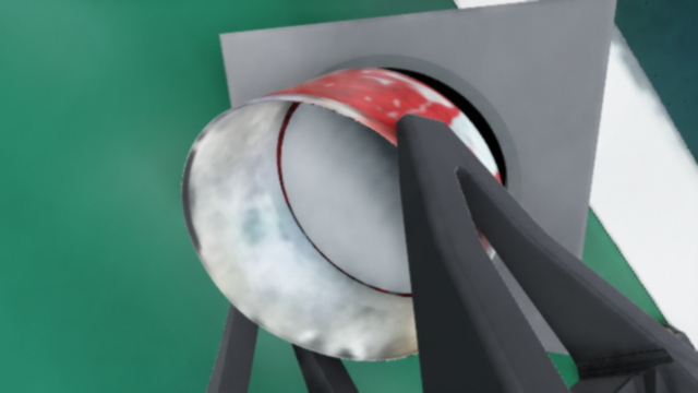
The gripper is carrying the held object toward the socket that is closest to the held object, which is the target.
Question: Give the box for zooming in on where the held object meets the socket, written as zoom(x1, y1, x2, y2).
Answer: zoom(130, 0, 520, 390)
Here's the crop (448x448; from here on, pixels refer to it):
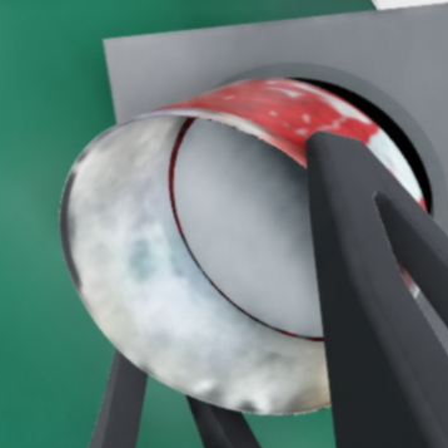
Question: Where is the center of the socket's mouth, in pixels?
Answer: [291, 214]
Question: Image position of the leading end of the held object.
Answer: [281, 222]
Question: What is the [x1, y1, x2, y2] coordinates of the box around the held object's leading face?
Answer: [170, 76, 430, 339]
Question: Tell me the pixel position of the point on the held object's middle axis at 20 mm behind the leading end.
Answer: [245, 253]
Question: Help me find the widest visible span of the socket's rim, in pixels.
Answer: 268
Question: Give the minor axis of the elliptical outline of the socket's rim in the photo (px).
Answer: 244
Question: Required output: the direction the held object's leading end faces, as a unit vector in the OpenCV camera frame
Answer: [0.52, -0.42, 0.74]
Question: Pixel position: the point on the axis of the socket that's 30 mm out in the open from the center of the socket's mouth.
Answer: [264, 250]
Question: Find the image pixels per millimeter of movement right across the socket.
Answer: 3.0
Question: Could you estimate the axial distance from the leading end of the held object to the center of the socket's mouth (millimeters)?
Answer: 12.3
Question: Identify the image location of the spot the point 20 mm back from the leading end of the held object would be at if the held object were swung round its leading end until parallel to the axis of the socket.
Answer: [261, 247]
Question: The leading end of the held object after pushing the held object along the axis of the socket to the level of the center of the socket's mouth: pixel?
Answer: [291, 209]
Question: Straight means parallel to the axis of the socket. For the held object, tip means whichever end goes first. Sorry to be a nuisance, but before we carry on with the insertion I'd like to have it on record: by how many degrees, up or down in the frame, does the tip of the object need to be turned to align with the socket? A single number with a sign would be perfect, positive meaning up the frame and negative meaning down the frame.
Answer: -8°
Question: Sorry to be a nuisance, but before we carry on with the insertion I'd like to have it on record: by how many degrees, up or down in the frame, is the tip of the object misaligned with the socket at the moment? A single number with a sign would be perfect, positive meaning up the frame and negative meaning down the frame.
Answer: +8°
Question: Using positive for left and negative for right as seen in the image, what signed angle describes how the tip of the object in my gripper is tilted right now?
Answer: -13°
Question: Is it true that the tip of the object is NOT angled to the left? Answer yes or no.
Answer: yes
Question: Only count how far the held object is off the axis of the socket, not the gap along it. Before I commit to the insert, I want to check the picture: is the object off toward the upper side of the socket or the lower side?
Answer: It's off toward the upper side in the picture.
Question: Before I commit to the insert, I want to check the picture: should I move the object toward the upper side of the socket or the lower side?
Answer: Move it toward the lower side in the picture.
